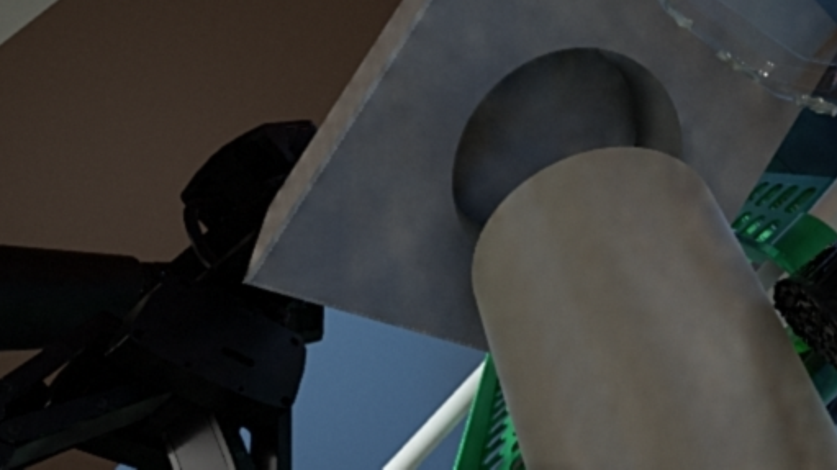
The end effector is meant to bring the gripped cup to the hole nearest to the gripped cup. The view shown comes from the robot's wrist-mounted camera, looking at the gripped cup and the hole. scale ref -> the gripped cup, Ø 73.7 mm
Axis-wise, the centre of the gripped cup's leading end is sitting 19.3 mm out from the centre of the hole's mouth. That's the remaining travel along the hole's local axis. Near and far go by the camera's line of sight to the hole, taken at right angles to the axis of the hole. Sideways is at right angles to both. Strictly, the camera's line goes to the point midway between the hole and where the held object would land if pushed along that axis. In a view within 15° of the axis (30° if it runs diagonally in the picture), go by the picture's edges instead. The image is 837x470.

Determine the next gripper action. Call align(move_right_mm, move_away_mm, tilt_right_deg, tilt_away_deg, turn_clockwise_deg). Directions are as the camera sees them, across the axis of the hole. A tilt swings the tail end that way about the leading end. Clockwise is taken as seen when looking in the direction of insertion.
align(13.3, -15.0, 13, -3, 0)
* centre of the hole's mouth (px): (579, 170)
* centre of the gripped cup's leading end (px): (602, 256)
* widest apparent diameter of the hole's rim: 250 px
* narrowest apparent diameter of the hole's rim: 213 px
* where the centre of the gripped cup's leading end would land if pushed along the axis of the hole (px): (577, 228)
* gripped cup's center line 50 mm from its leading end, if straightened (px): (704, 371)
